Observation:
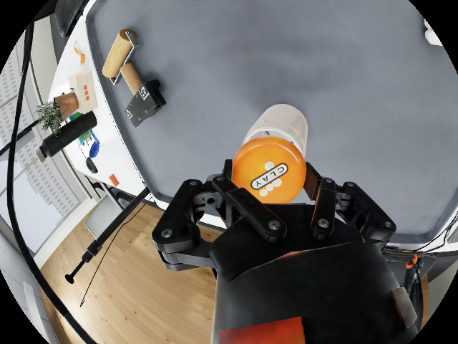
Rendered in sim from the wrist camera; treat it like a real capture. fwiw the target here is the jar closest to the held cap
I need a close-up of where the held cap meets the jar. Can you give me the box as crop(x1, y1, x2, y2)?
crop(200, 90, 330, 220)
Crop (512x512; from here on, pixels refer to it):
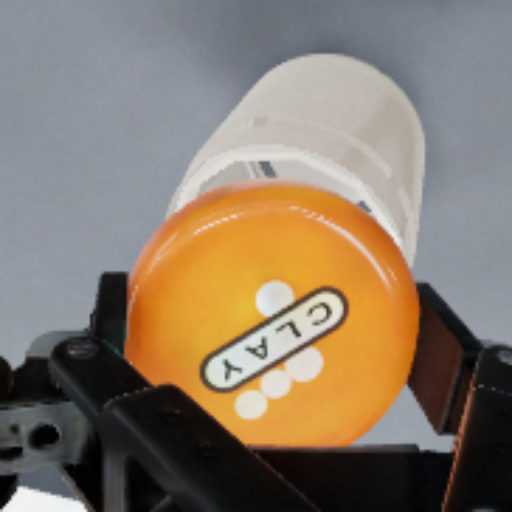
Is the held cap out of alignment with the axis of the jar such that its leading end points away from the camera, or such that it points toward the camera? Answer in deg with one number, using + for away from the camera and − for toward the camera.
24
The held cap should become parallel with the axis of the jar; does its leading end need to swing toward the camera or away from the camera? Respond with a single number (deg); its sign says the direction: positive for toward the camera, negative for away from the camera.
24
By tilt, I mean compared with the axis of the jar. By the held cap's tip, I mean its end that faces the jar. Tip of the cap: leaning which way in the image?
Left
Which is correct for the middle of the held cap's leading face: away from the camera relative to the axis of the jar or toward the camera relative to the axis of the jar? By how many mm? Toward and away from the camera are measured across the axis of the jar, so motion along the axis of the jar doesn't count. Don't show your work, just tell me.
away, 5 mm
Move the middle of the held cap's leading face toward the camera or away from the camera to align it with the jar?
toward
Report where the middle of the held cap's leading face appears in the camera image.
(268, 322)
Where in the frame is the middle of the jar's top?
(281, 264)
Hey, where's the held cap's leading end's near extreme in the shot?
(307, 180)
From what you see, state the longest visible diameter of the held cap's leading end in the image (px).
287 px
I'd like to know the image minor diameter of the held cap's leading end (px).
265 px
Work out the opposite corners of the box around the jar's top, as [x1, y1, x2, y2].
[168, 151, 400, 359]
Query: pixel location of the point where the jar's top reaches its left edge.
(170, 216)
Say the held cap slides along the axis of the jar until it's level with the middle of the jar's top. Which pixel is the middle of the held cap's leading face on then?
(285, 281)
